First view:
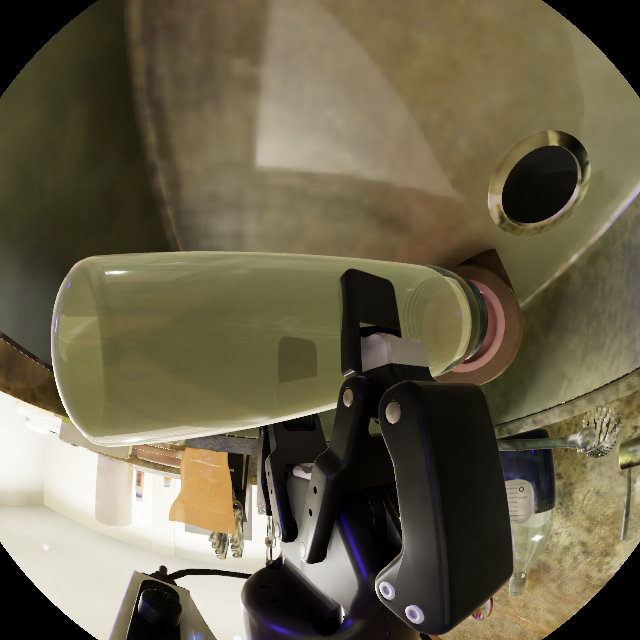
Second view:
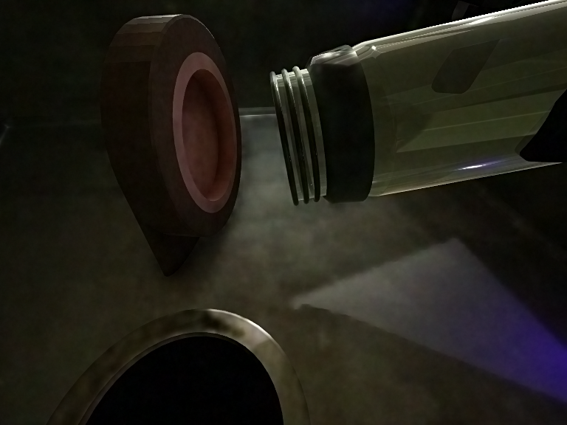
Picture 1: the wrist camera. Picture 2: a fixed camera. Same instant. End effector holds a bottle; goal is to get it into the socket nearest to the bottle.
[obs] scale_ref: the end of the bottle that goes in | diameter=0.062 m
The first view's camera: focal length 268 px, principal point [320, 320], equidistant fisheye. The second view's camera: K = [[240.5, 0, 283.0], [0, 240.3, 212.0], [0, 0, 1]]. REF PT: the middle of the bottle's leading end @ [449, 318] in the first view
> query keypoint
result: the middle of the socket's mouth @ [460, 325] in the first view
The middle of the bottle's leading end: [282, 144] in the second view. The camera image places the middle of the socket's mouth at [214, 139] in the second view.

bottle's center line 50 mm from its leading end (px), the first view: [403, 323]
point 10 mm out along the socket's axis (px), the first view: [456, 323]
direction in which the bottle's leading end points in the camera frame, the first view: [0.86, -0.06, 0.50]
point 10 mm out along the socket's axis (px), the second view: [232, 139]
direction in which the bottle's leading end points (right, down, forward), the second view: [-0.98, 0.18, 0.06]
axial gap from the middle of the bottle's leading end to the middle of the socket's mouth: 37 mm
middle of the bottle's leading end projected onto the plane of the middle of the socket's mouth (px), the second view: [210, 143]
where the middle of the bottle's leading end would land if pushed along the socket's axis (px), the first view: [467, 323]
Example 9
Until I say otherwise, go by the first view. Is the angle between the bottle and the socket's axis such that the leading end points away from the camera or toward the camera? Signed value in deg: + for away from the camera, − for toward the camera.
-5
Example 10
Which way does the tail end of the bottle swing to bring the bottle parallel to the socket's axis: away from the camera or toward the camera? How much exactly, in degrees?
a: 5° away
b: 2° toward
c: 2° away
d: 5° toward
d
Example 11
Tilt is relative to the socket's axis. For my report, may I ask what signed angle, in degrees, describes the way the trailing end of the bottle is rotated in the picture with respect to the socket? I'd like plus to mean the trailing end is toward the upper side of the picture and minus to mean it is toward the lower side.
-12°
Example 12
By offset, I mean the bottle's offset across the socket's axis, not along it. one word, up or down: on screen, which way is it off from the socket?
up
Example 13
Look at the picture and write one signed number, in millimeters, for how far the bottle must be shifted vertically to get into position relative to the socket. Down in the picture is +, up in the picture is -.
+2 mm
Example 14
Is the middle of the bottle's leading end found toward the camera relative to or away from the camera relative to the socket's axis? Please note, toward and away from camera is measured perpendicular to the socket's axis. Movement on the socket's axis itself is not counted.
toward
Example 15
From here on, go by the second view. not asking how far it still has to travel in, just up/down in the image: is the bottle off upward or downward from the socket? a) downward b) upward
a
